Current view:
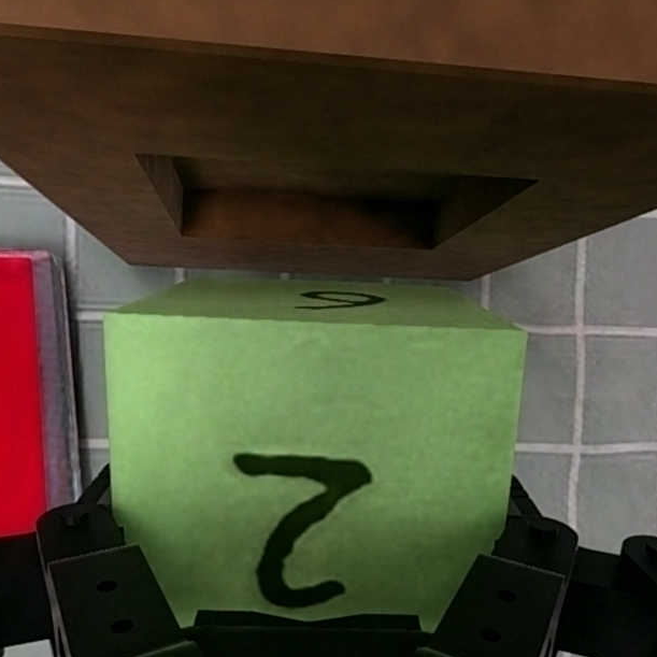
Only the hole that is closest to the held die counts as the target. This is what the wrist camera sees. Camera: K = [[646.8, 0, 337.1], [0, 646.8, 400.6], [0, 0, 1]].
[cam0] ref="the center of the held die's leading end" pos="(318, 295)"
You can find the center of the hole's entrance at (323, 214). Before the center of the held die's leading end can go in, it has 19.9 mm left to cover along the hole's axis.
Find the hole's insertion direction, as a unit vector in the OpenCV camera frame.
[0.03, -1.00, -0.05]
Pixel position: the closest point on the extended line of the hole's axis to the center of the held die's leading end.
(320, 300)
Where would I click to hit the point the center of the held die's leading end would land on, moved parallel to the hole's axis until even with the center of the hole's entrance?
(321, 203)
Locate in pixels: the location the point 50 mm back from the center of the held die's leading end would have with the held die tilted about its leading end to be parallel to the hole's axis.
(312, 521)
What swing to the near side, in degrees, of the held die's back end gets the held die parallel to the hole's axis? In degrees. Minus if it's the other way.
13
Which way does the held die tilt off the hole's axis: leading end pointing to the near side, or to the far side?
Near side
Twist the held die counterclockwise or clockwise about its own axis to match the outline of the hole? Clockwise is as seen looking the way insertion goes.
Clockwise
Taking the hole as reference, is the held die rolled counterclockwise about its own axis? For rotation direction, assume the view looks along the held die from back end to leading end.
Yes
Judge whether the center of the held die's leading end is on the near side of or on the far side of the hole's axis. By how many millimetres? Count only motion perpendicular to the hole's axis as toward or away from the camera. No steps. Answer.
Near side, 9.8 mm
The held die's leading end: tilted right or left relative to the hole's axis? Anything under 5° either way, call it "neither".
neither
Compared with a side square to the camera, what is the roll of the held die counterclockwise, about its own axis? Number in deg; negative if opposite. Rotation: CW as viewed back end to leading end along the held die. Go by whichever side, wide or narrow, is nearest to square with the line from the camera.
0
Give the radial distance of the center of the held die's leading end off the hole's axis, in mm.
9.8 mm
